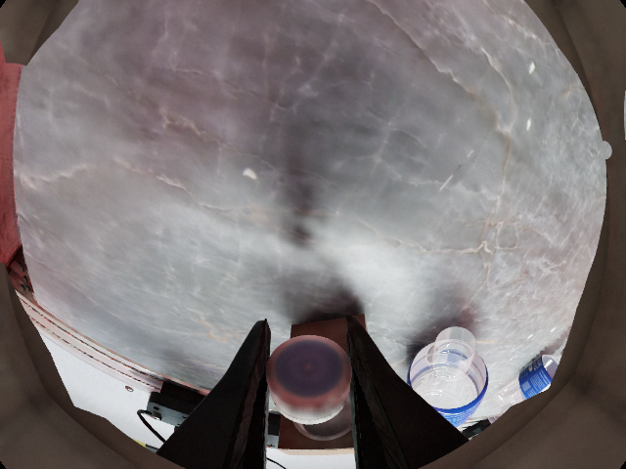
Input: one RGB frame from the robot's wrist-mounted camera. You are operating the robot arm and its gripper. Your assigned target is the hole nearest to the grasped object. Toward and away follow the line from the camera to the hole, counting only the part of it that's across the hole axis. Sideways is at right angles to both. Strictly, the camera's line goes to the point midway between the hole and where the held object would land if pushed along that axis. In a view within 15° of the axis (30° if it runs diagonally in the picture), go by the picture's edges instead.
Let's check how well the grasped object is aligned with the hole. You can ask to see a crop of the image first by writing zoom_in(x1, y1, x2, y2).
zoom_in(230, 319, 380, 469)
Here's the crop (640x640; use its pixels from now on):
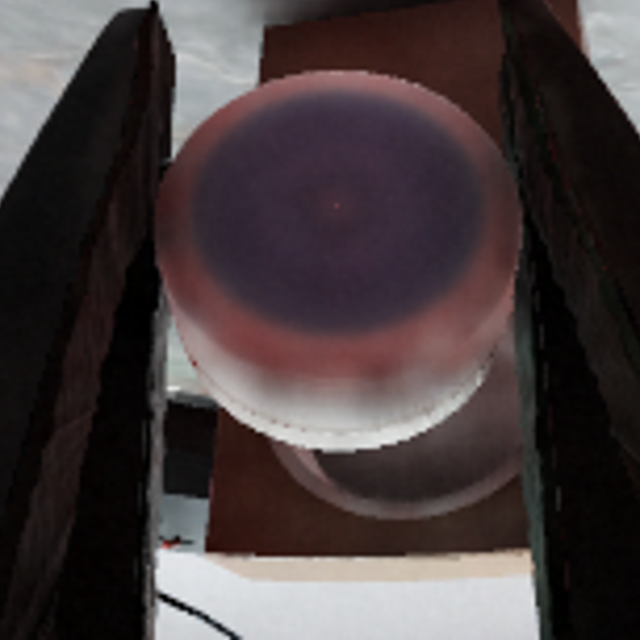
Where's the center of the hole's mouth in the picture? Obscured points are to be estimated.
[409, 375]
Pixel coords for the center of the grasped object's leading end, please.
[341, 302]
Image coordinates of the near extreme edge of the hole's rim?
[490, 474]
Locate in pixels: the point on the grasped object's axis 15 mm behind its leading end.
[338, 230]
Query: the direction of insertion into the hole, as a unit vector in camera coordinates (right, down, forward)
[0.27, 0.81, 0.52]
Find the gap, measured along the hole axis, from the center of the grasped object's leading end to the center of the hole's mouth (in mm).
27.4 mm
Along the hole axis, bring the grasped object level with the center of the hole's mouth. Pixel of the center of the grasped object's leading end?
[411, 390]
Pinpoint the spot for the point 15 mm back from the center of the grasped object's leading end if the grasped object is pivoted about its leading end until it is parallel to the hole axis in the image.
[289, 233]
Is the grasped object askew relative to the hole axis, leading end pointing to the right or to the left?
Left
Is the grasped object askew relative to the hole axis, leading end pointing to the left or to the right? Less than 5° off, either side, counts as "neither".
Left
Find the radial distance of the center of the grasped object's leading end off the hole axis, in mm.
2.0 mm
